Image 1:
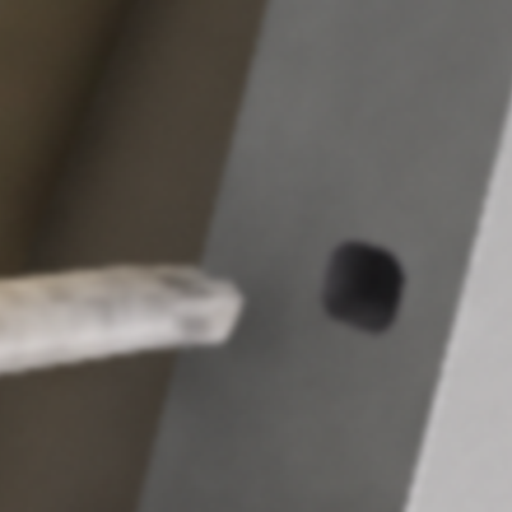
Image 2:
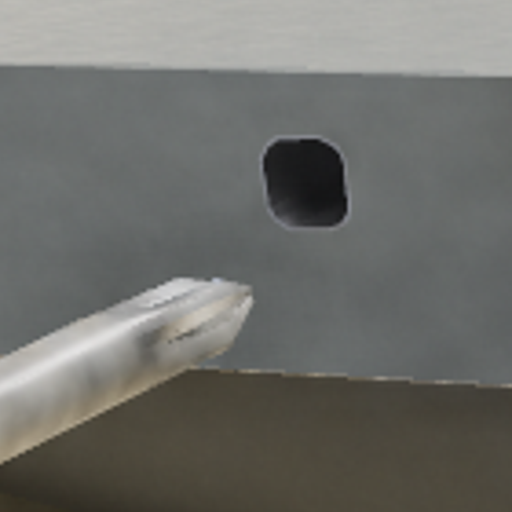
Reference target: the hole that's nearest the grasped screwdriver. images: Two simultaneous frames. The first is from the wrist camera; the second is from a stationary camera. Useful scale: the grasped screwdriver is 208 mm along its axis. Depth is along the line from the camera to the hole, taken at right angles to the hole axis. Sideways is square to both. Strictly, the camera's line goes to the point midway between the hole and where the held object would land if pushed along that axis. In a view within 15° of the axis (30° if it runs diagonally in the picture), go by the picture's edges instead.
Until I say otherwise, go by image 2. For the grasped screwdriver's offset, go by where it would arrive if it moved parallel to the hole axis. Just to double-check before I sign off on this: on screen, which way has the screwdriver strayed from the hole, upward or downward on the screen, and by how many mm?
Downward, 5 mm

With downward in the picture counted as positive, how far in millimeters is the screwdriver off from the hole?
+5 mm

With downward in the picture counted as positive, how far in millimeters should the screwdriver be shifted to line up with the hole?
-5 mm
